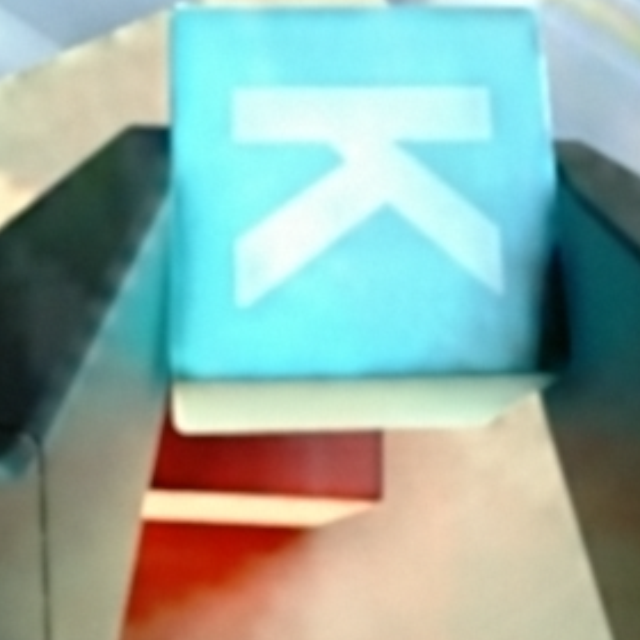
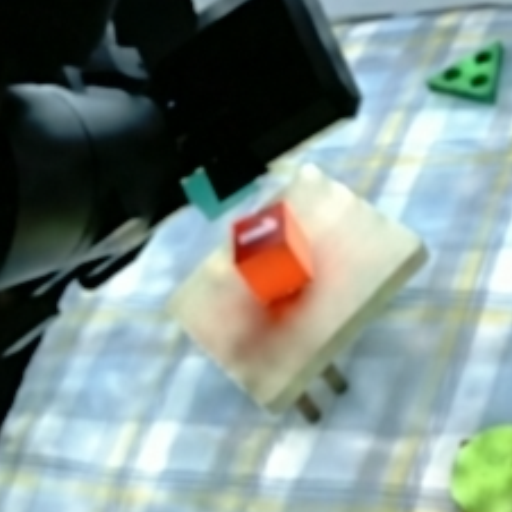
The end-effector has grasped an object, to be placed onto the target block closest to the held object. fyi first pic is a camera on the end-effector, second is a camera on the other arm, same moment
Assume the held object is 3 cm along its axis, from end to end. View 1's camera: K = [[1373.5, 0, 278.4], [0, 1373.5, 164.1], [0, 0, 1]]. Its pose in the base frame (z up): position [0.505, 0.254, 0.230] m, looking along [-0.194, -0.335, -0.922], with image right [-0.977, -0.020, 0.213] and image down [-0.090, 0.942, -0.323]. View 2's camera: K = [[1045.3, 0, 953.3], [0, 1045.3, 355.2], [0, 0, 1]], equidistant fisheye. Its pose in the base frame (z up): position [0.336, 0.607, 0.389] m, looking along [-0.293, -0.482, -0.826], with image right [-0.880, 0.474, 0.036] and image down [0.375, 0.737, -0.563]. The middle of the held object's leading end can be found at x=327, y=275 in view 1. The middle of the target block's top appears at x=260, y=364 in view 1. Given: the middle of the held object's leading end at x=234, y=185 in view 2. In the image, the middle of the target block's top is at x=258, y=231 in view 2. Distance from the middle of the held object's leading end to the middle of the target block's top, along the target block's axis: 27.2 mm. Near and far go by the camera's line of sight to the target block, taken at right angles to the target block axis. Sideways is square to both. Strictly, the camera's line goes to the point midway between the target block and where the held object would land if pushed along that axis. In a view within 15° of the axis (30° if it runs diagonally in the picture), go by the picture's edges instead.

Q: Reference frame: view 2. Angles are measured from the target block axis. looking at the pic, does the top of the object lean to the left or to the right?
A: left

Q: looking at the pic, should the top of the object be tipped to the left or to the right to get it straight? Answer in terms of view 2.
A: right

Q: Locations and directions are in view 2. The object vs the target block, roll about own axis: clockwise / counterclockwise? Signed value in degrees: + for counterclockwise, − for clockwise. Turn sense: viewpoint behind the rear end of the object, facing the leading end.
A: 3

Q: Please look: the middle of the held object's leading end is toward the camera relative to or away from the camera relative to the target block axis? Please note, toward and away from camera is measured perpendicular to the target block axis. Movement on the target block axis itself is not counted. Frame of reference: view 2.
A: Away

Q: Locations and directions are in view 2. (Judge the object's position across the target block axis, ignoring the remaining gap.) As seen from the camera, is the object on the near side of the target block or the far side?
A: far
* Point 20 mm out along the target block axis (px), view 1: x=301, y=326
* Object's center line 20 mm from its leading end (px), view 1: x=350, y=219
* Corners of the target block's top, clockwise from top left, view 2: x=230, y=222, x=283, y=198, x=287, y=240, x=232, y=266
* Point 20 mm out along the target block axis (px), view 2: x=239, y=202
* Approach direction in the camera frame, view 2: [-0.04, 0.56, 0.83]
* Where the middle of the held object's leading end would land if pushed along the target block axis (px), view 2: x=259, y=225
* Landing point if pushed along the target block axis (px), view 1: x=268, y=334
